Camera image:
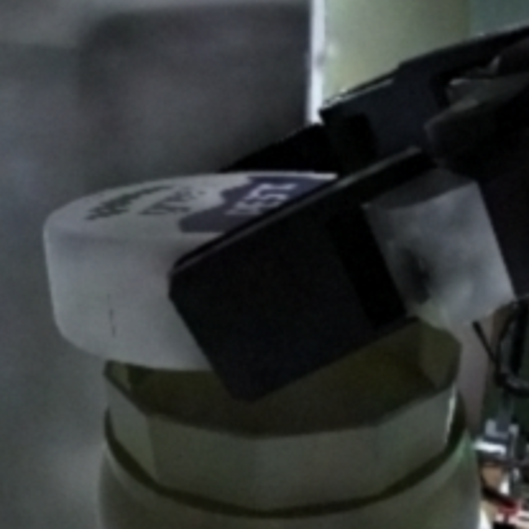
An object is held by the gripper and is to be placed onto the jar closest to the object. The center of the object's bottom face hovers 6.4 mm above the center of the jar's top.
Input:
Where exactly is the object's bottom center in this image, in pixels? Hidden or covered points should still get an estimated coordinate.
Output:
(239, 286)

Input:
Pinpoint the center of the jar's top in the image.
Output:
(281, 337)

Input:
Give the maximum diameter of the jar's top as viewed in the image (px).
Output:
355 px

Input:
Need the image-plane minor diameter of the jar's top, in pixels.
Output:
154 px

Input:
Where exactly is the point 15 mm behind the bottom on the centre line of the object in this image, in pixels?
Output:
(235, 215)

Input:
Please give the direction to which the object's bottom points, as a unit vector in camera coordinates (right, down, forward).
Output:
[-0.03, 0.90, 0.42]

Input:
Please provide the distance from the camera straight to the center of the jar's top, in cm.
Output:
10.8 cm

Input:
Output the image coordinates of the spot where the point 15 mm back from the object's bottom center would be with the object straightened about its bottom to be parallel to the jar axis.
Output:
(235, 215)

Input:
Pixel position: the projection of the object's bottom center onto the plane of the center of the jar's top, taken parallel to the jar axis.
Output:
(240, 316)

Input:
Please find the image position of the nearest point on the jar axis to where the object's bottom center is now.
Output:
(280, 305)

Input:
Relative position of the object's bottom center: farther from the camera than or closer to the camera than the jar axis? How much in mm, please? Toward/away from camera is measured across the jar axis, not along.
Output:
Farther, 12.2 mm
